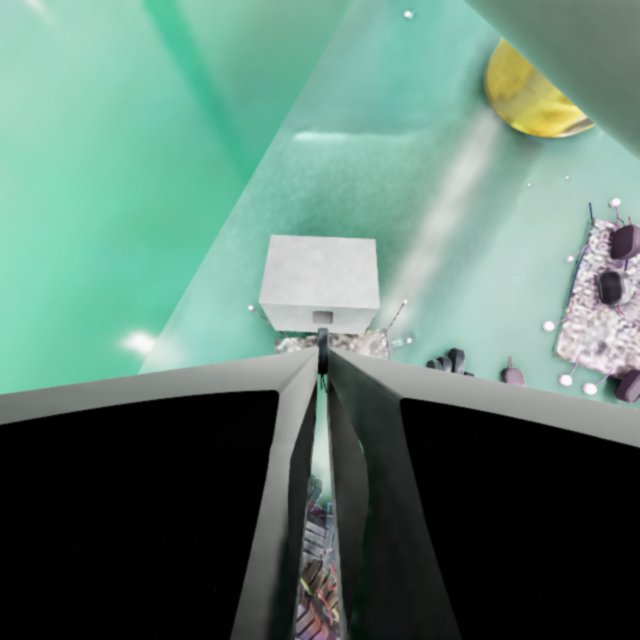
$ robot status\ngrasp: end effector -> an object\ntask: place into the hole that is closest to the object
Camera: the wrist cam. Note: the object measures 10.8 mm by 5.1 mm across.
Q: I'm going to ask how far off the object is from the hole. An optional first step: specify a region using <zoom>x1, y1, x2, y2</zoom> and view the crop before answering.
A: <zoom>240, 270, 360, 390</zoom>
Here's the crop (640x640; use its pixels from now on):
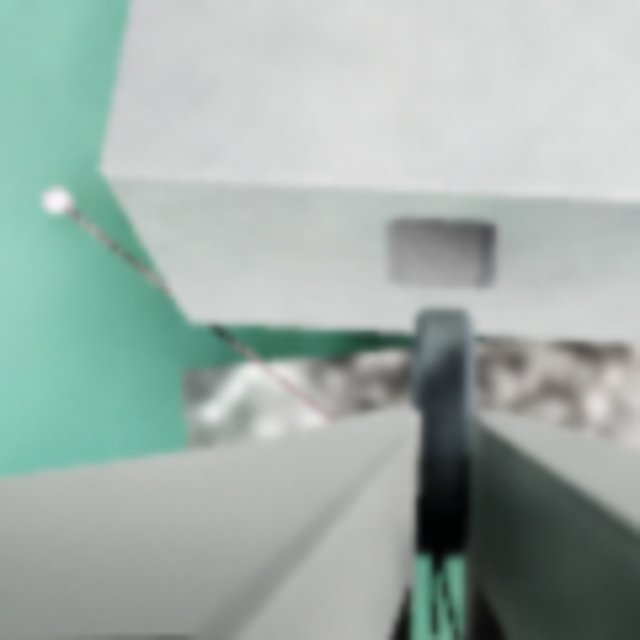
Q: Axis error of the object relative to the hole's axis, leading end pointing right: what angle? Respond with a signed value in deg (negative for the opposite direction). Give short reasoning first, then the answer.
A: Leading end at (444, 324)
20 mm back along its center line: (440, 527)
If it were straight, that would be at (433, 556)
The difference has a component of 5.1 px right
At about 12.74 px/mm, that's 5.1 / 12.74 = 0.4 mm
Its rear end leans asin(0.4 / 20) = 1° that way, so its leading end points left
Final answer: -1
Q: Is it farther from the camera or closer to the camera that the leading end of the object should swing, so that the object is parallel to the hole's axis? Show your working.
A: If it were straight, the object would be seen about 70° from end-on
It's seen about 50° from end-on
Its rear end leans 70 - 50 = 20° closer to the camera, so its leading end points farther from the camera
Final answer: closer
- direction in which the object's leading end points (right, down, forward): [0.03, -0.73, 0.68]
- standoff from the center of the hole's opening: 7.3 mm
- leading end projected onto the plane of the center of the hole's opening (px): (448, 248)
